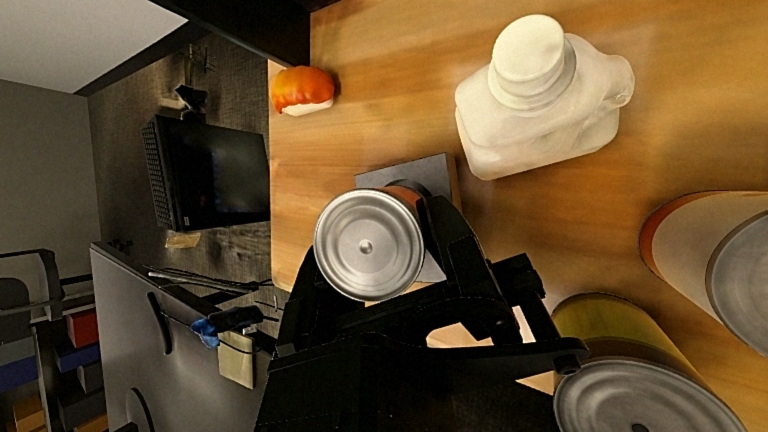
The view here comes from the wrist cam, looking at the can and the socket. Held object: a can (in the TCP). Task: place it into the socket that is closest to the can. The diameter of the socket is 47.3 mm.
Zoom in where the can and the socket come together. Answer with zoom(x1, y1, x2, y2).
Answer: zoom(230, 80, 490, 340)
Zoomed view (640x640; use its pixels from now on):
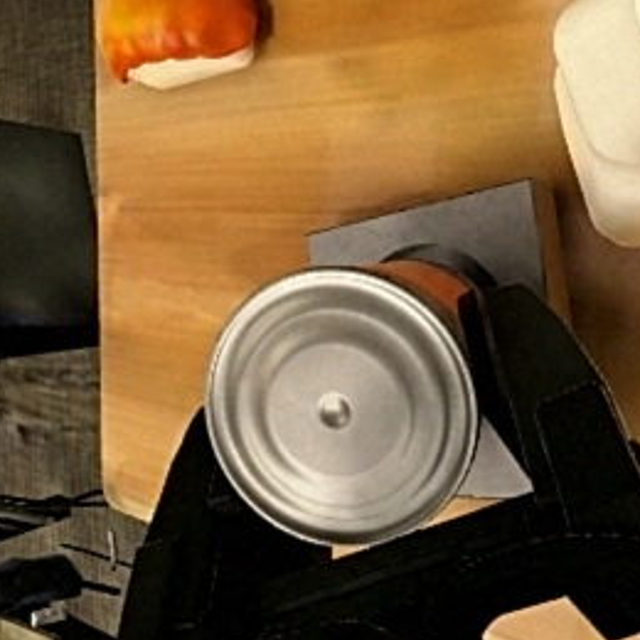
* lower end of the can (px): [412, 348]
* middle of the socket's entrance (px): [425, 336]
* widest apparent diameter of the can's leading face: 179 px
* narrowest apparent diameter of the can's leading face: 172 px
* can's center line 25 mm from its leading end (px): [388, 367]
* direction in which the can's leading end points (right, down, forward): [0.25, -0.13, 0.96]
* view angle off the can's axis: 14.5°
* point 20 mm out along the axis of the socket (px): [384, 344]
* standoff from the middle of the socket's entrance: 9.5 mm
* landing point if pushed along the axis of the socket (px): [430, 344]
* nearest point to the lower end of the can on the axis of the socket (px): [407, 340]
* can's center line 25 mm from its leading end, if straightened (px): [354, 361]
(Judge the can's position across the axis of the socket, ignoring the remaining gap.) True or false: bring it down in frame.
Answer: False
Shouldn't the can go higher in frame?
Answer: Yes
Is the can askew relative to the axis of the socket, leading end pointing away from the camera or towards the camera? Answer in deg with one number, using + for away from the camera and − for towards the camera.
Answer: 16.5
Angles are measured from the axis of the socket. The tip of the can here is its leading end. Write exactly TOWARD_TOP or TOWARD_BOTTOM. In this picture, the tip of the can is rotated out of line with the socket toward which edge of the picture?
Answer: TOWARD_TOP
